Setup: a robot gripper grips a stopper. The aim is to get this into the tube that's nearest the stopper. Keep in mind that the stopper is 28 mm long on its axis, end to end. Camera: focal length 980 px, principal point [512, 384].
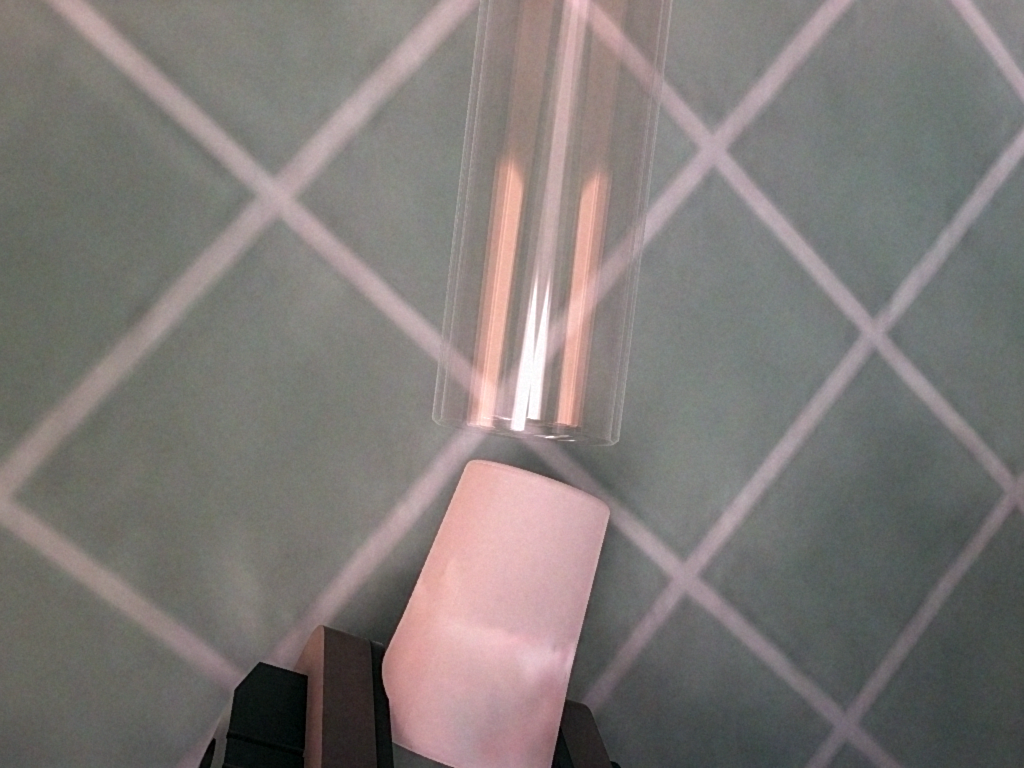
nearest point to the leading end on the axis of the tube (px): [519, 480]
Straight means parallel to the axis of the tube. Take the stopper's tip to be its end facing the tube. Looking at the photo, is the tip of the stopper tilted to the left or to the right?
To the right.
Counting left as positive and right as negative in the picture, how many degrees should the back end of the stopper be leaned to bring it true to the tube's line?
-12°
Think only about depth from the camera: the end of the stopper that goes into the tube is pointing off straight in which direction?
Away from the camera
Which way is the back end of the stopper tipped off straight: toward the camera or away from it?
The back end is tipped toward the camera.
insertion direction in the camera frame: [0.12, -0.99, -0.03]
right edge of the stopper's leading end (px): [612, 507]
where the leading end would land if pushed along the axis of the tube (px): [545, 433]
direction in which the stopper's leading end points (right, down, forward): [0.32, -0.93, 0.20]
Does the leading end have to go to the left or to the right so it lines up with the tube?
left
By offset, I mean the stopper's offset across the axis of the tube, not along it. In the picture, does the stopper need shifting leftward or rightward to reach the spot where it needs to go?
It needs shifting leftward.
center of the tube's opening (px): [524, 431]
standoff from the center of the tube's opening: 0.0052 m
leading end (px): [539, 483]
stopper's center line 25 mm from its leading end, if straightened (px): [511, 715]
